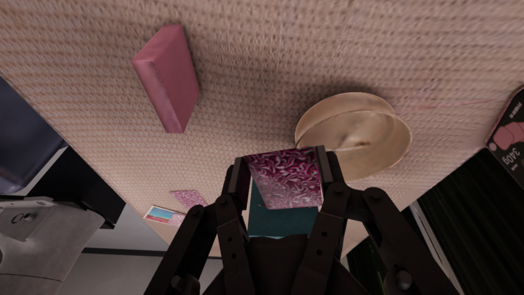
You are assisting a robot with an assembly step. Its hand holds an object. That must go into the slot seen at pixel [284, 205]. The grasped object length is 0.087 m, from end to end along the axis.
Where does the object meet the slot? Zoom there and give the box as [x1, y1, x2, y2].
[240, 110, 380, 250]
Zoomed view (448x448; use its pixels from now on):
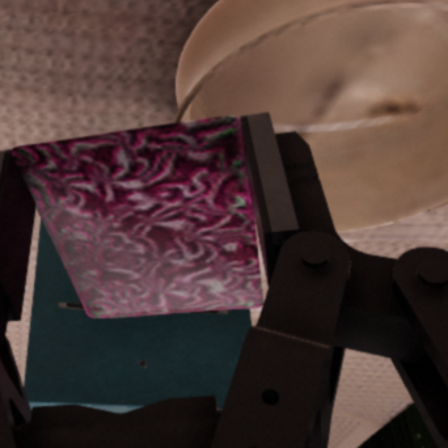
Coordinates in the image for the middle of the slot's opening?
[142, 306]
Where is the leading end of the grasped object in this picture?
[174, 313]
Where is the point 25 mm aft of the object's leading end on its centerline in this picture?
[161, 271]
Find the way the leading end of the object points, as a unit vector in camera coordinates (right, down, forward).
[0.25, 0.69, 0.68]
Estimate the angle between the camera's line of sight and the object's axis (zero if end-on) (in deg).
29°
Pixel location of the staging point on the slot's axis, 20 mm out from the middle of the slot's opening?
[142, 282]
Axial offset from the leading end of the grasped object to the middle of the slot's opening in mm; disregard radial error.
39.0 mm
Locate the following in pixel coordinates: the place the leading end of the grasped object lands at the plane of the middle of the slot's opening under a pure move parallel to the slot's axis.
[168, 358]
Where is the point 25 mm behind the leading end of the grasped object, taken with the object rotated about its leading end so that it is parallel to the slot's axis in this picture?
[178, 276]
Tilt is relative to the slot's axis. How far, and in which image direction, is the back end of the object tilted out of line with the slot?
11° to the left
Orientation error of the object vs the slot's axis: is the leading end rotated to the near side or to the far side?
near side
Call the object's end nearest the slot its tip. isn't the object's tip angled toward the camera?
yes
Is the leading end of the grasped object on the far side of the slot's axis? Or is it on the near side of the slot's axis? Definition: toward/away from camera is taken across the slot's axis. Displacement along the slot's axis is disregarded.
near side
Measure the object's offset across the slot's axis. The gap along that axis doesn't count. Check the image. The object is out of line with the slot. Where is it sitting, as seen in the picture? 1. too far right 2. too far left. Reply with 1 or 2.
1
